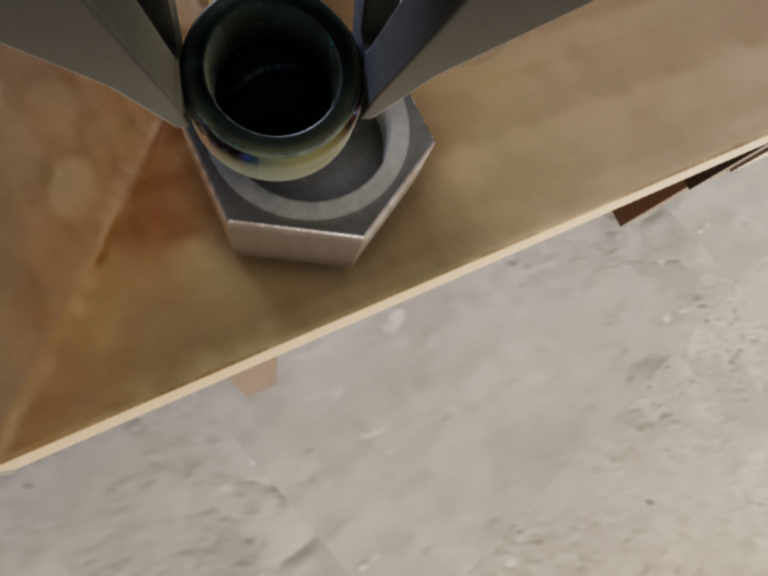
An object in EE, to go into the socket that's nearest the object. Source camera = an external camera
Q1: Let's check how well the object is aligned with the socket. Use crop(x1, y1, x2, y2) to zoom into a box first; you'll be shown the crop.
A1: crop(70, 0, 480, 410)
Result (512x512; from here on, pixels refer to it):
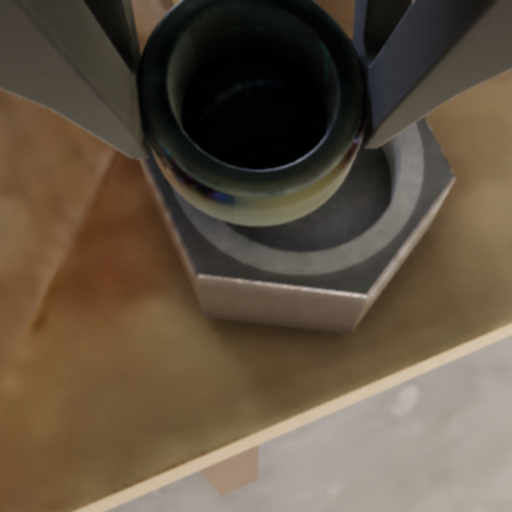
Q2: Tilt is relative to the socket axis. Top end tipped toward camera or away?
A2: toward
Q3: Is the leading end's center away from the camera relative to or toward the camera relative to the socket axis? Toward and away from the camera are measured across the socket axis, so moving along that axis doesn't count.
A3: away
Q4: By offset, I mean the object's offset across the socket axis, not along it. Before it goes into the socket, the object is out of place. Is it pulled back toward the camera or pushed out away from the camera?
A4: Pushed out
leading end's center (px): [255, 124]
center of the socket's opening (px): [298, 152]
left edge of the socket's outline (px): [190, 143]
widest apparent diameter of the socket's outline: 213 px
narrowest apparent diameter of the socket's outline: 190 px
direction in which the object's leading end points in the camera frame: [-0.17, 0.03, 0.98]
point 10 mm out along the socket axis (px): [301, 124]
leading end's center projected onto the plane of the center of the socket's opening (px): [255, 145]
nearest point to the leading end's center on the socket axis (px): [300, 132]
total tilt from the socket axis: 11.1°
